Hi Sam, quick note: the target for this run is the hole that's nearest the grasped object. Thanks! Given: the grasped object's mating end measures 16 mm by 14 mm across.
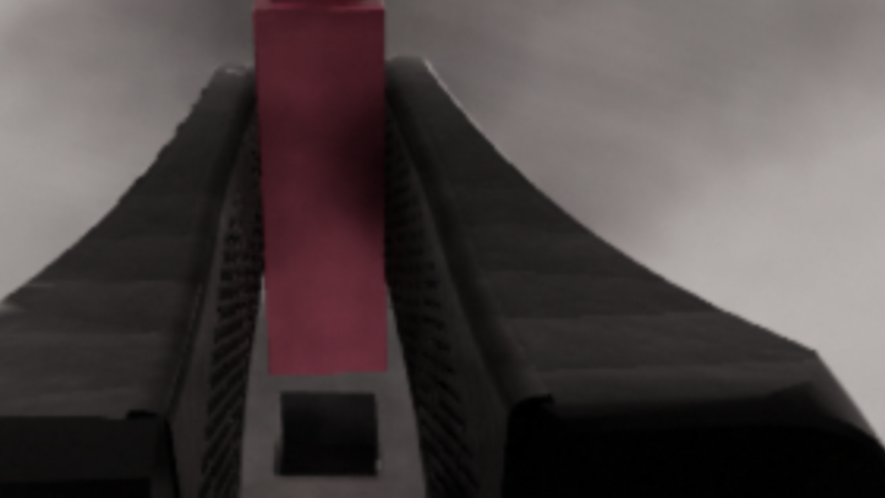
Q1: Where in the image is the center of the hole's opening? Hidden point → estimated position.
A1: (327, 432)
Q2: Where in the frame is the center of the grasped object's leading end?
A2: (326, 339)
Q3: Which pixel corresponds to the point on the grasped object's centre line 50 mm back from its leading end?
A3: (317, 6)
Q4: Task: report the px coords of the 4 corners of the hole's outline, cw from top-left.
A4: (279, 391), (376, 392), (379, 477), (272, 475)
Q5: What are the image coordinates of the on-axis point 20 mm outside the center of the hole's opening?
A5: (324, 344)
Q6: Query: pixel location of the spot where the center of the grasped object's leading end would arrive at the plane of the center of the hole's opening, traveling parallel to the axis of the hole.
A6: (330, 477)
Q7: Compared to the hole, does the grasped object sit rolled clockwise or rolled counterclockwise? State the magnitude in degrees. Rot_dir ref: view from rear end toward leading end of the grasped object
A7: Counterclockwise, 3.4 deg
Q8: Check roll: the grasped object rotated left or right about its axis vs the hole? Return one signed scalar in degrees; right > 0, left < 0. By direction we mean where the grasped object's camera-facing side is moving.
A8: 3.4
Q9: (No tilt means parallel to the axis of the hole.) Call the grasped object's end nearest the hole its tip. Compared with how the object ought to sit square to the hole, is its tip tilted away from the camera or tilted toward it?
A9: Toward it
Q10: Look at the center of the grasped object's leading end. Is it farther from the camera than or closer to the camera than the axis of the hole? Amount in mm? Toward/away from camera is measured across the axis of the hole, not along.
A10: Closer, 8 mm
